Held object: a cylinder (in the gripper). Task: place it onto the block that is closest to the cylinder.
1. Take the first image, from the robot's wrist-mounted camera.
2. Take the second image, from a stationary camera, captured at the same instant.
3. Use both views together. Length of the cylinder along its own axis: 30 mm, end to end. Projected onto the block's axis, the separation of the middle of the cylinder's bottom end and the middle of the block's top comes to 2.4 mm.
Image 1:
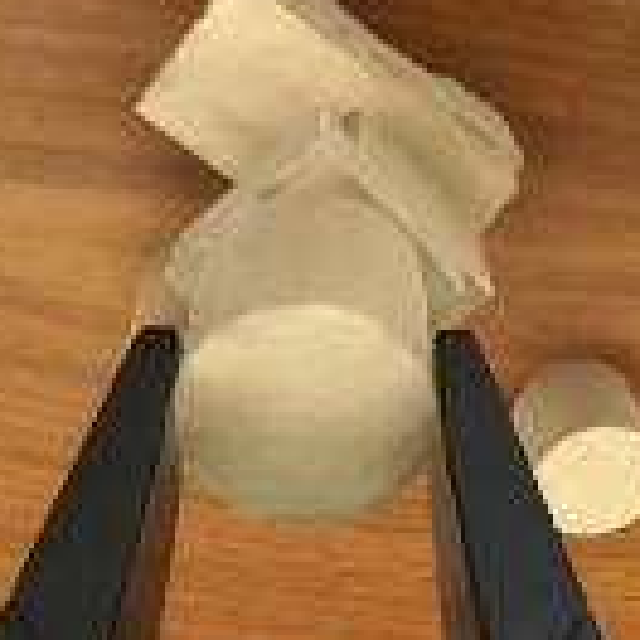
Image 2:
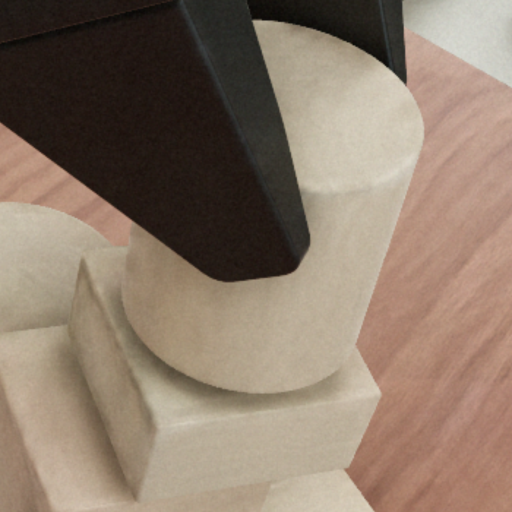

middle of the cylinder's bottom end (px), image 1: [311, 291]
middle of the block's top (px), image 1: [314, 287]
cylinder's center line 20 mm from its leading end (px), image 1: [308, 372]
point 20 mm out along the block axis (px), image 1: [311, 360]
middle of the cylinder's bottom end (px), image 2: [241, 306]
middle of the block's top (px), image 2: [231, 320]
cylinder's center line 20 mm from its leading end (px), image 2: [274, 176]
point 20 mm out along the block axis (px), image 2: [271, 195]
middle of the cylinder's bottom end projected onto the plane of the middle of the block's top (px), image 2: [237, 320]
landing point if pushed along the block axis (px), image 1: [312, 283]
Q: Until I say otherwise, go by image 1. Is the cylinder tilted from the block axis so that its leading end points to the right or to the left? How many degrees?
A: 0 deg
